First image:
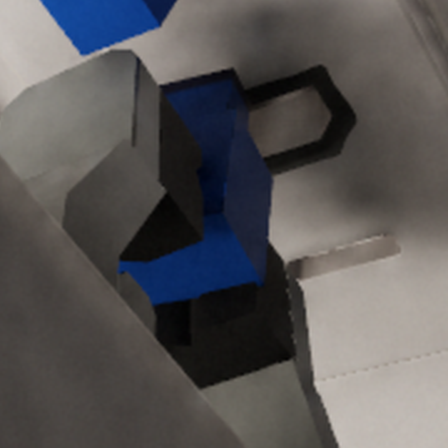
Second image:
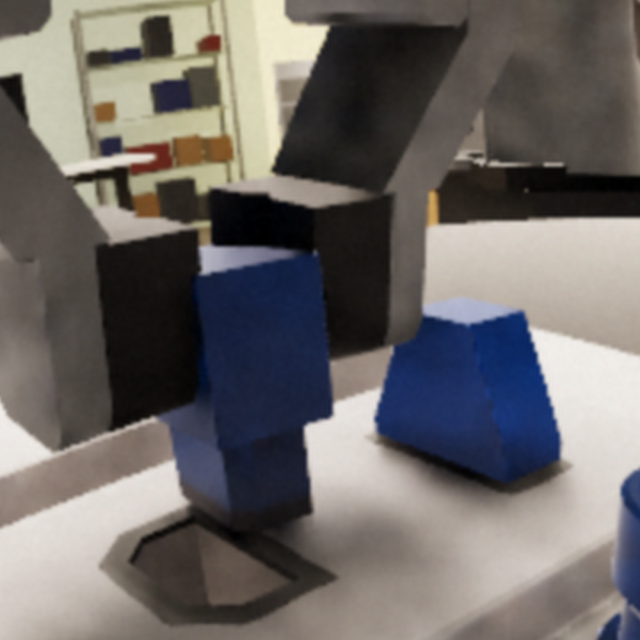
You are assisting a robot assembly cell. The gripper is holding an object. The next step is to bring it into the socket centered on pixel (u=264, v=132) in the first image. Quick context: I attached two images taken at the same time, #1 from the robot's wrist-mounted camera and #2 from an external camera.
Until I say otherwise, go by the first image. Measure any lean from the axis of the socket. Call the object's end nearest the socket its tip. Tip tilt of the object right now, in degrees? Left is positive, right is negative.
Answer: -2°
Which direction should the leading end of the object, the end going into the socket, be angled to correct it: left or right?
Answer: left
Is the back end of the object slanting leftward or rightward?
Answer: It slants leftward.
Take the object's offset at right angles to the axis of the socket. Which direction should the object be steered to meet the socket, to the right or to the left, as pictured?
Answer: It should be steered to the right.
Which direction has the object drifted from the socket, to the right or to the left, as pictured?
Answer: It has drifted to the left.
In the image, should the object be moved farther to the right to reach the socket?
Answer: Yes
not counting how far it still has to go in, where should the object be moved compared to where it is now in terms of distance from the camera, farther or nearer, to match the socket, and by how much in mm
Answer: farther, 4.6 mm
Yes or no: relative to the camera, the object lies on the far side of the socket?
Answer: No
